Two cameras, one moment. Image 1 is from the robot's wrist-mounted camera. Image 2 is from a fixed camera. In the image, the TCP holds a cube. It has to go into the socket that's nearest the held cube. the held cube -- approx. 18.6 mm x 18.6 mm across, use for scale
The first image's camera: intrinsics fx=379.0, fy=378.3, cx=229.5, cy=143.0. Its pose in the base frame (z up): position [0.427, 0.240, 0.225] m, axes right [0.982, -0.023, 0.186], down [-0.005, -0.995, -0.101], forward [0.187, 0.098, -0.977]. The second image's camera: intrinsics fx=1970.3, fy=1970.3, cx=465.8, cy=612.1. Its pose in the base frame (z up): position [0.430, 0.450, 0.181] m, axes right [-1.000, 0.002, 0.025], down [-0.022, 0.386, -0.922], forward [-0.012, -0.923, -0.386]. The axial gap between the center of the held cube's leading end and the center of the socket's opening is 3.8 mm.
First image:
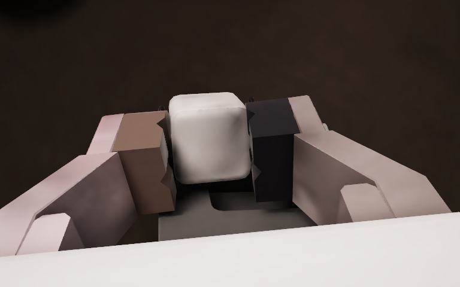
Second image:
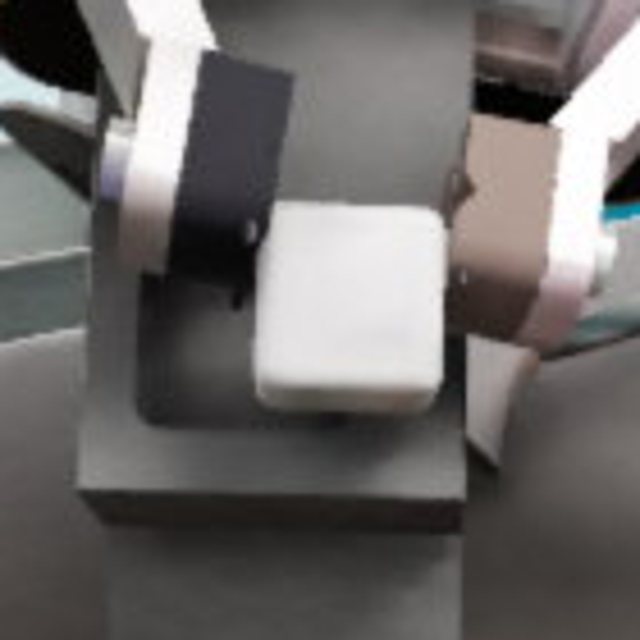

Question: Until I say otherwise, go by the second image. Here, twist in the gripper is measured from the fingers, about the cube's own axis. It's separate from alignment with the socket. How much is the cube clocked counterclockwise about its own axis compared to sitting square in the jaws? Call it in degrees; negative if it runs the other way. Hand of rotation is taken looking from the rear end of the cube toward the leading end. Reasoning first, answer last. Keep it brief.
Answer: Across its leading end, its midline runs from [262, 325] to [428, 331]
Square in the fingers, that would run from [263, 313] to [427, 343]
So it's rolled about 8° counterclockwise
=> 8
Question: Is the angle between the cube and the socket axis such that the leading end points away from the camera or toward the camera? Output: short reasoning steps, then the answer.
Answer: Leading end at [345, 328]
10 mm back along its center line: [348, 310]
If it were straight, that would be at [341, 299]
The difference has a component of 12.6 px toward the camera
At about 9.43 px/mm, that's 12.6 / 9.43 = 1.3 mm
Its rear end leans asin(1.3 / 10) = 7° that way, so its leading end points away from the camera
=> away
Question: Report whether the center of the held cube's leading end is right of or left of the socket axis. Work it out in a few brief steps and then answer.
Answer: Leading end at [345, 328], socket at [246, 324]
Gap along the axis ≈ 3.8 mm
Pushed straight in, it lands at [347, 338]
Its miss has a component of 95.4 px right
Scale that way ≈ 9.17 px/mm
Offset = 95.4 / 9.17 = 10.4 mm
=> right
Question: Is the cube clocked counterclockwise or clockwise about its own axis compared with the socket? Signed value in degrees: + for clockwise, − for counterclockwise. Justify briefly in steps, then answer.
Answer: Across its leading end, its midline runs from [262, 325] to [428, 331]
Matched to the socket, that would run from [262, 324] to [428, 332]
So it's rolled about 0°
=> 0
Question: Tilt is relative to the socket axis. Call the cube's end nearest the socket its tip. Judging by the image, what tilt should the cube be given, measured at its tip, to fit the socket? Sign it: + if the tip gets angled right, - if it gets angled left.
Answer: 3°
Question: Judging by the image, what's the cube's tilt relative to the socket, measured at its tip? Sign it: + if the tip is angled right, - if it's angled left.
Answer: -3°
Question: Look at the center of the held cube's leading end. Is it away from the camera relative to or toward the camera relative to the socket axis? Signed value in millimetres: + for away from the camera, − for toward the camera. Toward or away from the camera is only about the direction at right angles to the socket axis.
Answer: -4.1
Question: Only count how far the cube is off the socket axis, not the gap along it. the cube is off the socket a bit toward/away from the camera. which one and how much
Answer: toward, 4.1 mm
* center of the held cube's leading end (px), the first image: [209, 169]
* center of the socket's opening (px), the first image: [250, 183]
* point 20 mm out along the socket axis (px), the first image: [259, 113]
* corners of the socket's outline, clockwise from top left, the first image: [202, 162], [280, 161], [308, 207], [212, 211]
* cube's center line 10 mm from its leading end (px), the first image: [208, 132]
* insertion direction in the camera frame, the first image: [-0.08, 0.90, 0.43]
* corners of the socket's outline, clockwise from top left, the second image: [142, 218], [357, 223], [351, 432], [132, 427]
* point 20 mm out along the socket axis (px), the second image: [226, 263]
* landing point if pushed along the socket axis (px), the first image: [209, 181]
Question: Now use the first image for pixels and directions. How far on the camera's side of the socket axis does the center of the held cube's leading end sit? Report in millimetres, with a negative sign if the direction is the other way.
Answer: 1.1
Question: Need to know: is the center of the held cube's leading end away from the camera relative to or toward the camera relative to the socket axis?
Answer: toward
